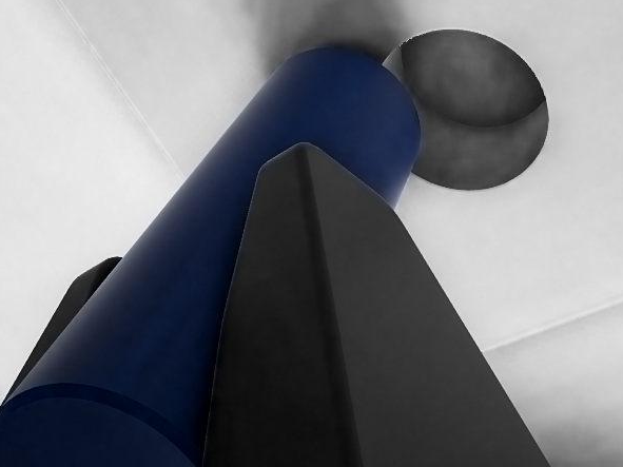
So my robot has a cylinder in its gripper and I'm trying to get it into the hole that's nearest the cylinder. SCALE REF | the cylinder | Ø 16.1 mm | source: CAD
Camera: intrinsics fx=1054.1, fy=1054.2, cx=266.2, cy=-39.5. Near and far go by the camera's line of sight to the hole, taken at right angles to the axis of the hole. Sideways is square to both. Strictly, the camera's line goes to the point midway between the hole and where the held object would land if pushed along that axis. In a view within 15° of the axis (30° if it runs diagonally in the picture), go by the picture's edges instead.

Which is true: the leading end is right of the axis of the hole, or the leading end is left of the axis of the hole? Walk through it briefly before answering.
Leading end at (339, 123), hole at (457, 111)
Gap along the axis ≈ 2.9 mm
Pushed straight in, it lands at (347, 109)
Its miss has a component of 100.4 px left
Scale that way ≈ 10.35 px/mm
Offset = 100.4 / 10.35 = 9.7 mm
Final answer: left

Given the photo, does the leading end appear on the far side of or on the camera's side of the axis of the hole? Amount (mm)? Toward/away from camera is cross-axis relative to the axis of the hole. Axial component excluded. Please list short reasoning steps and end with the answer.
Leading end at (339, 123), hole at (457, 111)
Gap along the axis ≈ 2.9 mm
Pushed straight in, it lands at (347, 109)
Its miss has a component of 47.0 px away from the camera
Scale that way ≈ 8.96 px/mm
Offset = 47.0 / 8.96 = 5.2 mm
Final answer: far side, 5.2 mm
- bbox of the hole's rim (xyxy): [372, 30, 547, 190]
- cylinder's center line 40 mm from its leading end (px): (173, 398)
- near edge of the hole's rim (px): (493, 39)
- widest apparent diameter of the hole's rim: 178 px
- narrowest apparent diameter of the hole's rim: 153 px
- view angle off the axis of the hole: 28°
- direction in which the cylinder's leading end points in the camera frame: [0.33, -0.30, 0.90]
